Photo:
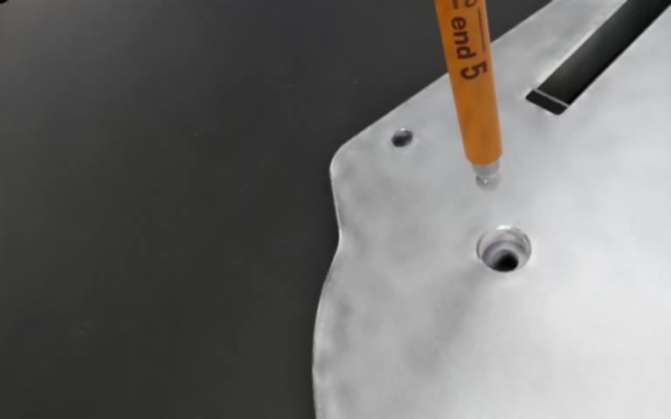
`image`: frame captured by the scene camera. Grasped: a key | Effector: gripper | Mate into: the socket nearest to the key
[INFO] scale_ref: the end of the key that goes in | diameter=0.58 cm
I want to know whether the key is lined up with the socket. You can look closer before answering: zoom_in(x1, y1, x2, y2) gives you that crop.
zoom_in(330, 40, 600, 310)
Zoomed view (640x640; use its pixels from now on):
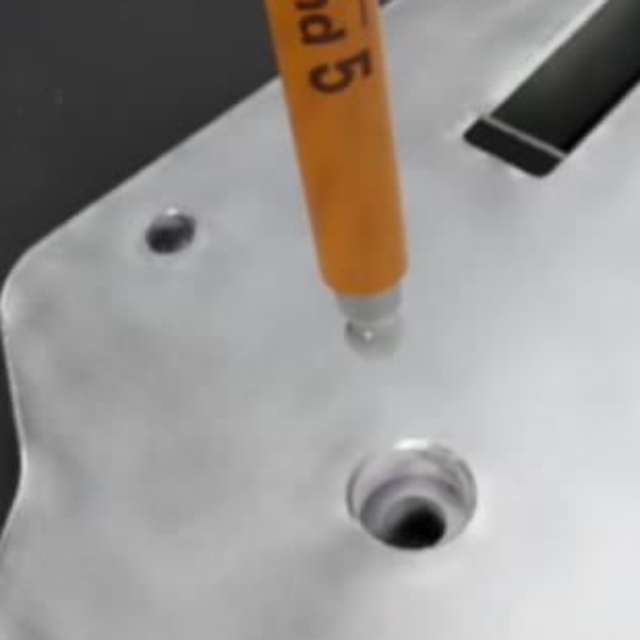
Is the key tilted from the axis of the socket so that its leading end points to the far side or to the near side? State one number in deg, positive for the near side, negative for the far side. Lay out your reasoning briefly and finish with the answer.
If it were straight, the key would be seen about 34° from end-on
It's seen about 39° from end-on
Its tail end leans 39 - 34 = 5° to the far side, so its leading end points to the near side
So: 5
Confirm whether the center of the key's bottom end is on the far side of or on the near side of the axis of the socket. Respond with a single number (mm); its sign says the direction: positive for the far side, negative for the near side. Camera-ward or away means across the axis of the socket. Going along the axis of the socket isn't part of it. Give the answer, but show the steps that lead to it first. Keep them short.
Leading end at (377, 345), socket at (410, 494)
Gap along the axis ≈ 21.0 mm
Pushed straight in, it lands at (393, 455)
Its miss has a component of 41.2 px to the far side
Scale that way ≈ 8.45 px/mm
Offset = 41.2 / 8.45 = 4.9 mm
So: 4.9
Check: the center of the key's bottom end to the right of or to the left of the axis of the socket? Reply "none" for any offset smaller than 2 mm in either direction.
none
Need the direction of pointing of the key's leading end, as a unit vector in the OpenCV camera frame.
[0.30, 0.59, 0.75]
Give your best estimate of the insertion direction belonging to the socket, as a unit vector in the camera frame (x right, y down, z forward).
[0.30, 0.52, 0.80]
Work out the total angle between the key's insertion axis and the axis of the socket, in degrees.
5 deg
